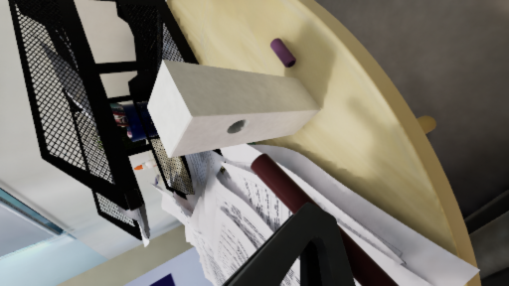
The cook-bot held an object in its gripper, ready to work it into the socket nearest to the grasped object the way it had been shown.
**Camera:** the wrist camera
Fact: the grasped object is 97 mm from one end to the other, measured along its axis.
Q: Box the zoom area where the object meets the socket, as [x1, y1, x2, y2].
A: [160, 60, 340, 240]
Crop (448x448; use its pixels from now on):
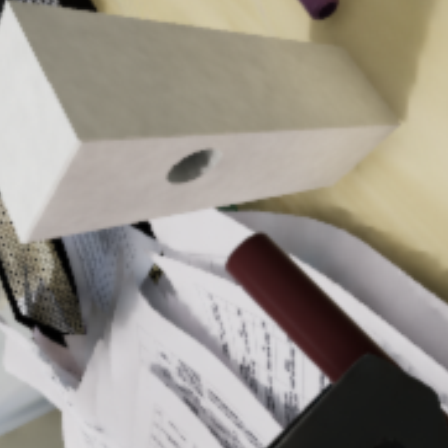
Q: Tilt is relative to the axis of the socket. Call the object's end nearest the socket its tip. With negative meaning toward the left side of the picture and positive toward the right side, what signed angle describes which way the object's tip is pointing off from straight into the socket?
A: -14°
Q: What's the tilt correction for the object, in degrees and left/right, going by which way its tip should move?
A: 14° right
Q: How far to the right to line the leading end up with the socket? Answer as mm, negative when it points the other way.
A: +0.1
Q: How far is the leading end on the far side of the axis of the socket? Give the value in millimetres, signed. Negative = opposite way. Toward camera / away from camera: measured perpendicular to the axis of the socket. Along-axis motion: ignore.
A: -6.9
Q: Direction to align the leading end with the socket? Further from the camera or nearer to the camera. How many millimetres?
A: 6.9 mm further
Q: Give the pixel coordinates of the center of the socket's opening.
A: (194, 166)
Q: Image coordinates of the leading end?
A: (241, 247)
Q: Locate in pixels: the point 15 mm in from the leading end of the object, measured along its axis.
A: (292, 299)
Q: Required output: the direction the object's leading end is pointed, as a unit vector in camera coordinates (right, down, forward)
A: [-0.68, -0.68, 0.27]
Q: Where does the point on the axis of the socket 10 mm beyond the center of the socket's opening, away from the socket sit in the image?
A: (214, 201)
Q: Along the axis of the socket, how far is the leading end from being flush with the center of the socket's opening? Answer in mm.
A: 24.1 mm
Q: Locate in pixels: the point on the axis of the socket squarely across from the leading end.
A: (245, 253)
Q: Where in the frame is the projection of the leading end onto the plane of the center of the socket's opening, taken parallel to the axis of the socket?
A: (187, 155)
